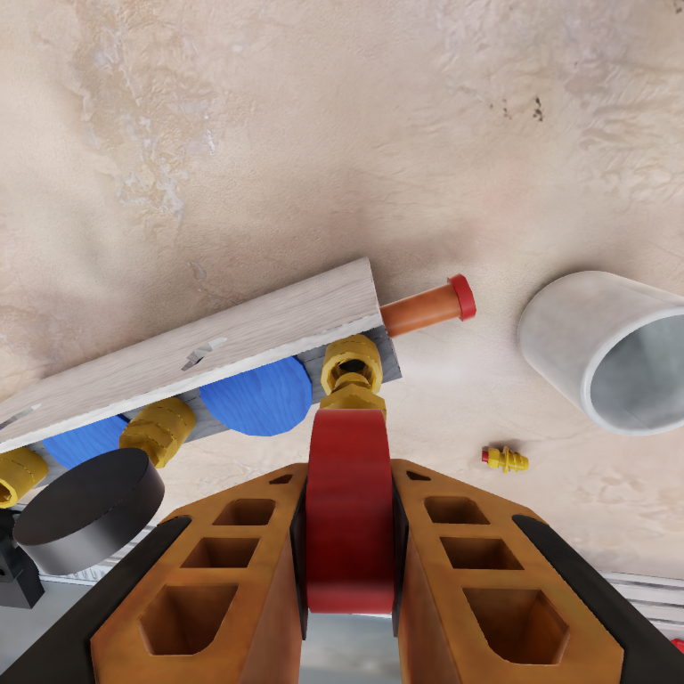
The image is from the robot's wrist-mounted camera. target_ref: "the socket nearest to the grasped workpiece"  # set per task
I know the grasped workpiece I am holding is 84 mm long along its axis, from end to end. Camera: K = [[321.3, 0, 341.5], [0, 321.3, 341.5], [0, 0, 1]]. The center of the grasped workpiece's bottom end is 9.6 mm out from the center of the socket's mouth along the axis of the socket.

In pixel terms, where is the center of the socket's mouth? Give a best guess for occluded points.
(351, 379)
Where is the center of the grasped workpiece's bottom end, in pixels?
(352, 385)
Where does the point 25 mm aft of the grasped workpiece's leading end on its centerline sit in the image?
(352, 419)
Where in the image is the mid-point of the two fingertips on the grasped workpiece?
(350, 474)
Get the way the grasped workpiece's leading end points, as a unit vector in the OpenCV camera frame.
[0.02, -0.39, 0.92]
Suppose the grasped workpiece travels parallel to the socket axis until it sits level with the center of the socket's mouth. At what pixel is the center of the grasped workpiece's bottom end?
(352, 374)
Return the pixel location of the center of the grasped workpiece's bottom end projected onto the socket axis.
(351, 390)
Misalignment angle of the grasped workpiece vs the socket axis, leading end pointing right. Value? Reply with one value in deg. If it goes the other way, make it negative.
-0.9
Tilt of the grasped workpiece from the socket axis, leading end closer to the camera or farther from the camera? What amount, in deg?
1.4 degrees farther
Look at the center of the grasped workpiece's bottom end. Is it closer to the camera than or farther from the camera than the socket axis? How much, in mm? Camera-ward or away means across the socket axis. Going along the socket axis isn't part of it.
2.8 mm closer
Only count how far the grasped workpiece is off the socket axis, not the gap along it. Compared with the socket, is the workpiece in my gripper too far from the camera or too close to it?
It's too close to the camera.
